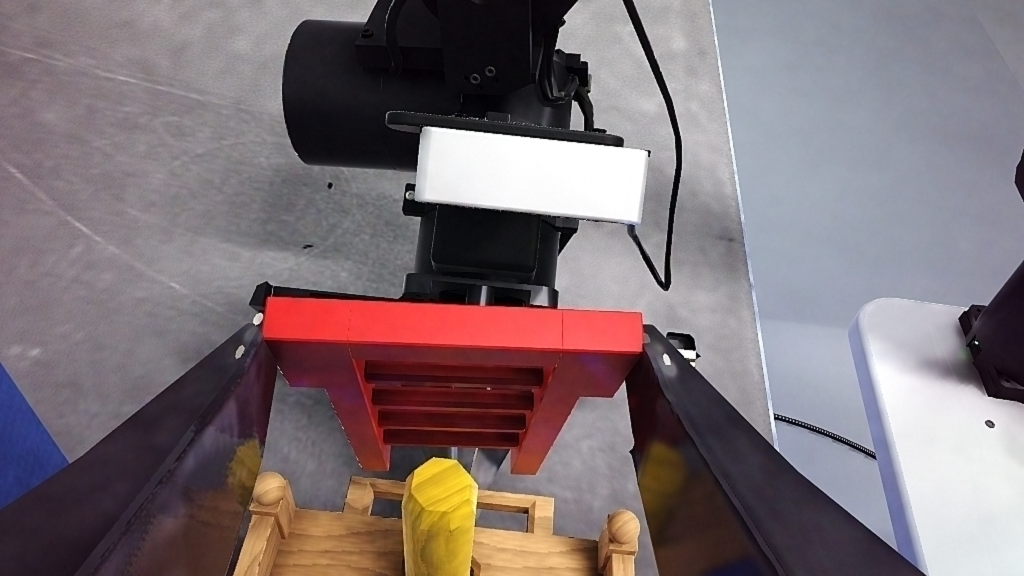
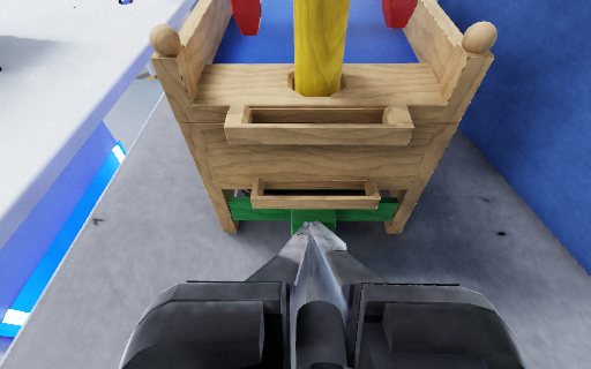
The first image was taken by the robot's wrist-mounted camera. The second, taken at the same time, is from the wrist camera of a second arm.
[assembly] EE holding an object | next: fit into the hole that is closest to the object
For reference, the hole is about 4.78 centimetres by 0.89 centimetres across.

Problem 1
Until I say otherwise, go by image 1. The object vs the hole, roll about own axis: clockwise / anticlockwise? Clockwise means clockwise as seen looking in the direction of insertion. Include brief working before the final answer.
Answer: Across its bottom, its midline runs from (369,461) to (530,465)
Matched to the hole, that would run from (369,454) to (530,472)
So it's rolled about 5° anticlockwise
=> anticlockwise

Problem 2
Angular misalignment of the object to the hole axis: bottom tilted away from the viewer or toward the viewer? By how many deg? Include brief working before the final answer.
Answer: If it were straight, the object would be seen about 29° from end-on
It's seen about 12° from end-on
Its upper end leans 29 - 12 = 17° toward the viewer, so its bottom points away from the viewer
=> away, 17°

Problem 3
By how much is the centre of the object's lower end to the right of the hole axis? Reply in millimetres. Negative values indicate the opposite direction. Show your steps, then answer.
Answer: Bottom at (450,463), hole at (449,507)
Gap along the axis ≈ 26.4 mm
Pushed straight in, it lands at (448,508)
Its miss has a component of 1.1 px to the left
Scale that way ≈ 3.37 px/mm
Offset = 1.1 / 3.37 = 0.3 mm
=> -0.3
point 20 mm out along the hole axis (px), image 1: (450,474)
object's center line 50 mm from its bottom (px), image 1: (452,414)
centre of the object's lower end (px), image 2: (323,31)
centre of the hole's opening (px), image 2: (317,113)
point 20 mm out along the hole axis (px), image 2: (321,55)
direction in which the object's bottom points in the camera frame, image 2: [0.04, 0.84, 0.55]
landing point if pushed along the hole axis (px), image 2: (318,113)

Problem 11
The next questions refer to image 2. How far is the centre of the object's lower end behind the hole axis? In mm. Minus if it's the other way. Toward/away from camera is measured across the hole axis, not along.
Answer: +0.1
